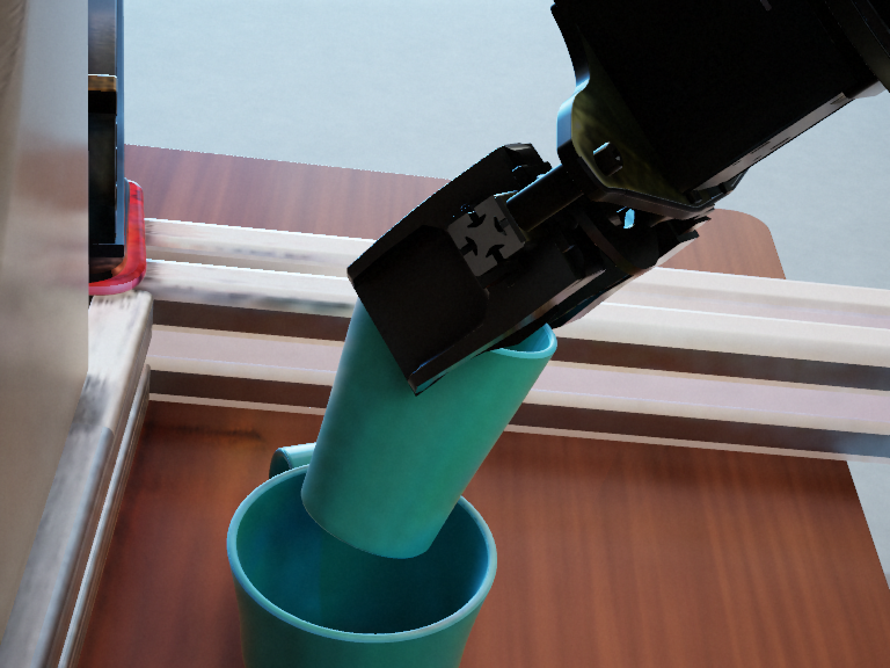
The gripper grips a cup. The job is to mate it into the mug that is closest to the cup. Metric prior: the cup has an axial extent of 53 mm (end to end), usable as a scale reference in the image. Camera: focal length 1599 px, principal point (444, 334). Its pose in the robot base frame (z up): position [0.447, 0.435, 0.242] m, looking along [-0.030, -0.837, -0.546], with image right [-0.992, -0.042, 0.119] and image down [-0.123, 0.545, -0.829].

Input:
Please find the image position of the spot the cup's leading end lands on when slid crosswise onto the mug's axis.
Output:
(366, 518)
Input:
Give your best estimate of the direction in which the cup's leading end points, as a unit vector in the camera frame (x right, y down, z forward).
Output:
[-0.39, 0.86, 0.33]
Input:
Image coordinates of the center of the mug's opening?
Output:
(363, 542)
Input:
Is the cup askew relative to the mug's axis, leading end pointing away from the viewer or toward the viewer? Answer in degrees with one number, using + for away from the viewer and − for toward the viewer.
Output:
-13
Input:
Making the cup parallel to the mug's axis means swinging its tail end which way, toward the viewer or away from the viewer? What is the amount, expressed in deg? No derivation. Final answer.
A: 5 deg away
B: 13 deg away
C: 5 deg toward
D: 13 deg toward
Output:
D
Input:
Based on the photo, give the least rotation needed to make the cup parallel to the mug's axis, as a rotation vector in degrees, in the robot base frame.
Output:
[-12, 16, 0]
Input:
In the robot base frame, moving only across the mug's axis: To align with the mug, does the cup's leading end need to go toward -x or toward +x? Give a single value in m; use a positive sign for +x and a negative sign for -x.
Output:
-0.0003
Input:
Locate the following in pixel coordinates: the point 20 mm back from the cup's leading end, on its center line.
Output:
(401, 439)
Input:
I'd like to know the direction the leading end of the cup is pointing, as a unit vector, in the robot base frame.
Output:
[0.27, 0.21, -0.94]
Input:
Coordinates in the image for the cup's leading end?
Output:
(365, 518)
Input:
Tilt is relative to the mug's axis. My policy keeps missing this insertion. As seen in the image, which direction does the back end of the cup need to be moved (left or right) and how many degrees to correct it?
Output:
Left, 16 degrees
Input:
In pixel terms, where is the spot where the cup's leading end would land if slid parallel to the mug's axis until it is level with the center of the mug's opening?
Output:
(362, 543)
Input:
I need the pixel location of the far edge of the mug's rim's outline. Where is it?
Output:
(372, 464)
